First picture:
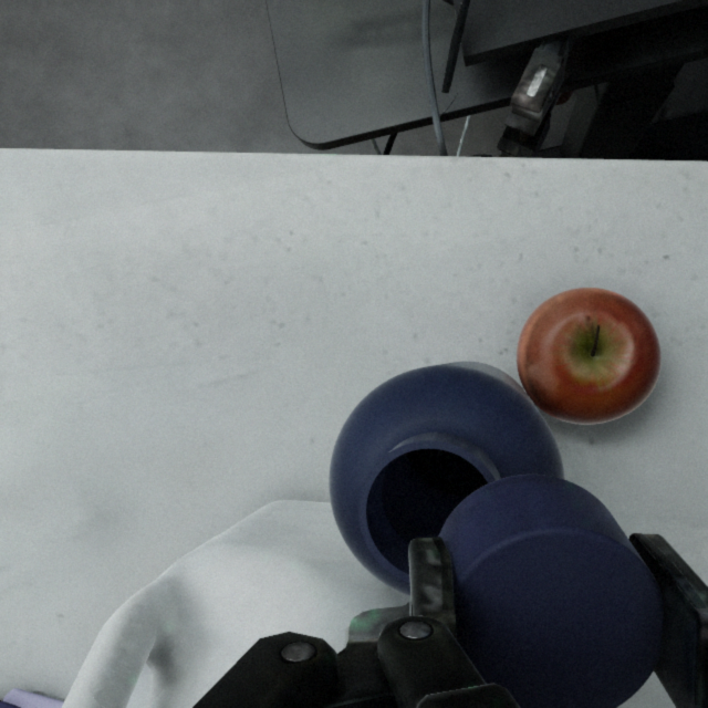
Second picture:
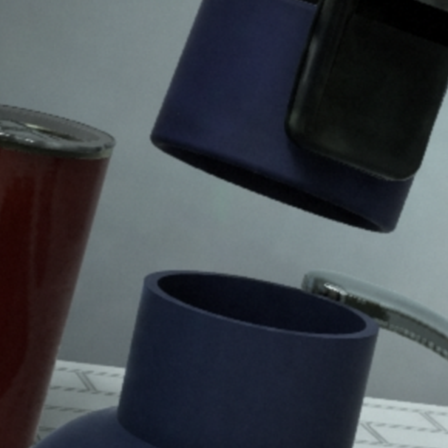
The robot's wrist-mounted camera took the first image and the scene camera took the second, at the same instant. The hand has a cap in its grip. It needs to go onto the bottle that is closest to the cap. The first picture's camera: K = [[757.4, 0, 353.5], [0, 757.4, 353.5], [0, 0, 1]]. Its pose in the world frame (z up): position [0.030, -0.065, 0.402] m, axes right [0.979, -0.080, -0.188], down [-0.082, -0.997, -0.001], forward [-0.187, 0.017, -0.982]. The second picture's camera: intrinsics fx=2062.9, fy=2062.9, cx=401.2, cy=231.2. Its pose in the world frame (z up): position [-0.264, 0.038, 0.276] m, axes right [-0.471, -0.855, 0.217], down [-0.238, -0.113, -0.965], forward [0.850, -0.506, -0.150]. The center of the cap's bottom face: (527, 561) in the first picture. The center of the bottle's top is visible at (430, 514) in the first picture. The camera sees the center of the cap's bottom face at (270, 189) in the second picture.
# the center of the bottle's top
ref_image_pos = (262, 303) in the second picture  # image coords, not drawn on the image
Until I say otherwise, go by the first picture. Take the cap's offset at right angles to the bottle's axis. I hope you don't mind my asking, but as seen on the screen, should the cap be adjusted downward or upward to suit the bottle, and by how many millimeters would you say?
Upward, 7 mm

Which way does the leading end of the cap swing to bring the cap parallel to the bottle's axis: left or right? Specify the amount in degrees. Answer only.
Right, 8 degrees

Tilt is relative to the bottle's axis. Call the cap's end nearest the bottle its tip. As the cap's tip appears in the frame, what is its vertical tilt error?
Tip tilted up

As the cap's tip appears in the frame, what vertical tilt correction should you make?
Tip tilted down

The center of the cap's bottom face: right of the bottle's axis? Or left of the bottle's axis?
Right

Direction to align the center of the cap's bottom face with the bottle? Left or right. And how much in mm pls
Left, 23 mm
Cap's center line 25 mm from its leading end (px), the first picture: (551, 624)
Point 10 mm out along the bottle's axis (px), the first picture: (426, 522)
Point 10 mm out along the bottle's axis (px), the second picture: (276, 239)
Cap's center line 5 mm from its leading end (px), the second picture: (281, 160)
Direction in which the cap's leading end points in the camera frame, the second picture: [-0.35, 0.93, -0.08]
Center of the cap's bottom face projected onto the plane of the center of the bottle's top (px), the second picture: (253, 271)
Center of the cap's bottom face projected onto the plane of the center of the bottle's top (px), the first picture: (525, 546)

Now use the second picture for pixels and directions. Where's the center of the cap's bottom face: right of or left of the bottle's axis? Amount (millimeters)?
Left, 2 mm

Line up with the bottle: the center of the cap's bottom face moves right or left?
Right

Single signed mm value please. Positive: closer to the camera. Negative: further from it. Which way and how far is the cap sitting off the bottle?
-24

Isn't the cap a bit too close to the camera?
No
